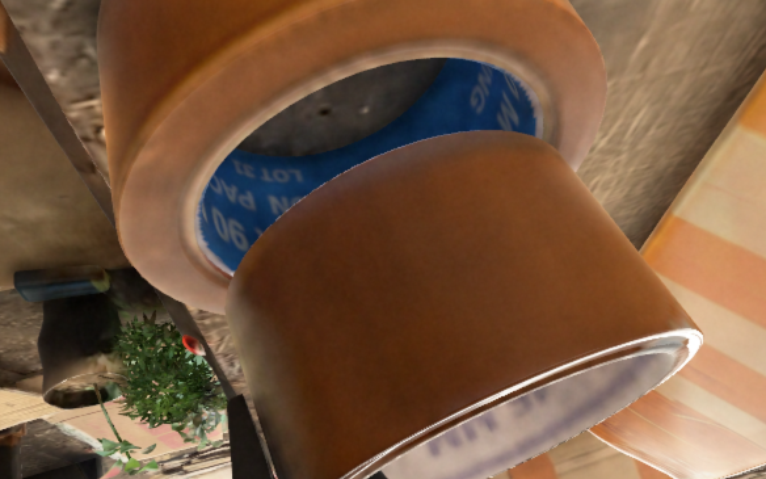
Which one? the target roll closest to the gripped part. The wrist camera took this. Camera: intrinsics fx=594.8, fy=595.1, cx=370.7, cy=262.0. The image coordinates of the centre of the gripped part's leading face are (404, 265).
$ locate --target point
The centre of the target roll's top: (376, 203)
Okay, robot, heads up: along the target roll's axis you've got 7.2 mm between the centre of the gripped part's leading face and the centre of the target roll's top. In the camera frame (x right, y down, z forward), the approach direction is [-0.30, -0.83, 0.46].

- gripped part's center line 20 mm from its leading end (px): (438, 336)
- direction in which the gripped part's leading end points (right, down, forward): [-0.36, -0.80, 0.48]
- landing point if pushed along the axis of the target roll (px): (394, 241)
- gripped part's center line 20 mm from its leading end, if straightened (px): (432, 339)
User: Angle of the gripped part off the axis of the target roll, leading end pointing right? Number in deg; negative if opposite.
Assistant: -4
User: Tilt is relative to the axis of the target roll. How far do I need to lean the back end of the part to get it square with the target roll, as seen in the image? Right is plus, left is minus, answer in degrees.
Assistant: -4°
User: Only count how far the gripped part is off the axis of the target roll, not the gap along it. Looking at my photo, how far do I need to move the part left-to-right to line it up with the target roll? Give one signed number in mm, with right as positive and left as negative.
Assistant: -0.6 mm
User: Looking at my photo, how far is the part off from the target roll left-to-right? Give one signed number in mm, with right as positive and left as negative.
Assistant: +0.6 mm
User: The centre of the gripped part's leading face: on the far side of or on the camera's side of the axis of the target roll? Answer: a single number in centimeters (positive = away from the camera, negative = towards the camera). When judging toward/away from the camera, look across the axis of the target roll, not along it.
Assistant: 1.96
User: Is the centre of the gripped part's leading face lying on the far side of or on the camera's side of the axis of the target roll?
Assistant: far side
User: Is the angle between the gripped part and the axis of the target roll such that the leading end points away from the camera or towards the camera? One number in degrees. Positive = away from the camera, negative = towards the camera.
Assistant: 1
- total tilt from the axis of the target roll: 4°
